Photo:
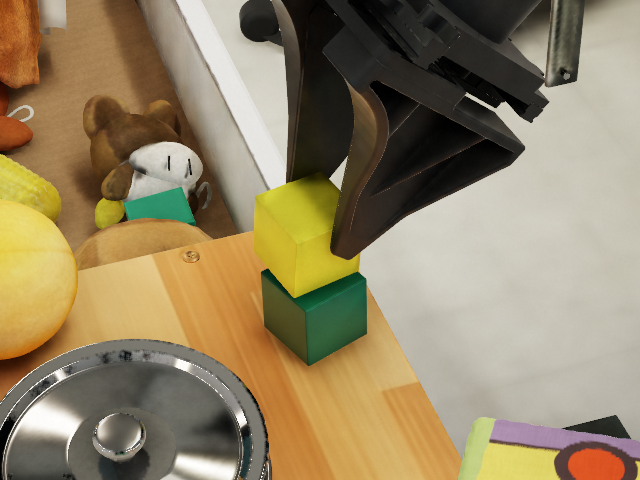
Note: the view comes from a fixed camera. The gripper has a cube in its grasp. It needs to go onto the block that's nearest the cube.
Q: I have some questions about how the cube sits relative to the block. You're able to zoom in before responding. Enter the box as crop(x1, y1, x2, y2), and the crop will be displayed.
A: crop(230, 190, 430, 390)
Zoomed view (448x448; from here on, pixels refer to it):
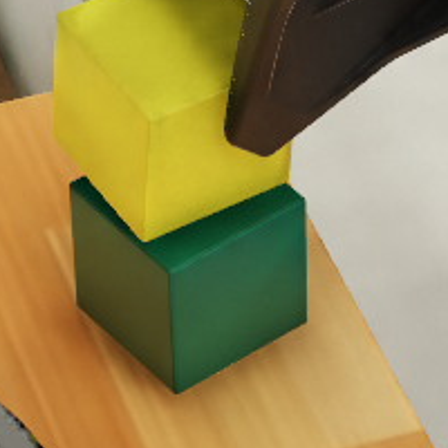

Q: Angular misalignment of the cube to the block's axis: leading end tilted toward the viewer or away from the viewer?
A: away

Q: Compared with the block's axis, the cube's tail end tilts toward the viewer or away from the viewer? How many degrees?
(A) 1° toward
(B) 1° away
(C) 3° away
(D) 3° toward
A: D

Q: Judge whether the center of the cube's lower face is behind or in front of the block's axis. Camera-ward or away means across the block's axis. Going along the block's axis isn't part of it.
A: behind

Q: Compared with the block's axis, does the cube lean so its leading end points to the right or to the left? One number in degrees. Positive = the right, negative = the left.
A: -4

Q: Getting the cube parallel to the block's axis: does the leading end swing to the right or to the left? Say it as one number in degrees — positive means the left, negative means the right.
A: -4

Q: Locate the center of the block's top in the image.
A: (186, 189)

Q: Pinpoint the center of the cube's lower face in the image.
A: (170, 159)

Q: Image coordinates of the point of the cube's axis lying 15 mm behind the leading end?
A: (174, 95)

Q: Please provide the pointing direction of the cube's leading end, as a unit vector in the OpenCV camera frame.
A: [-0.05, 0.72, 0.69]

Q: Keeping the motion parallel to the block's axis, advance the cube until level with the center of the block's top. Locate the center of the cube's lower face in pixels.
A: (170, 168)

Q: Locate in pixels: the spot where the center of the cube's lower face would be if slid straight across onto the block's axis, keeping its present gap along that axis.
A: (186, 181)
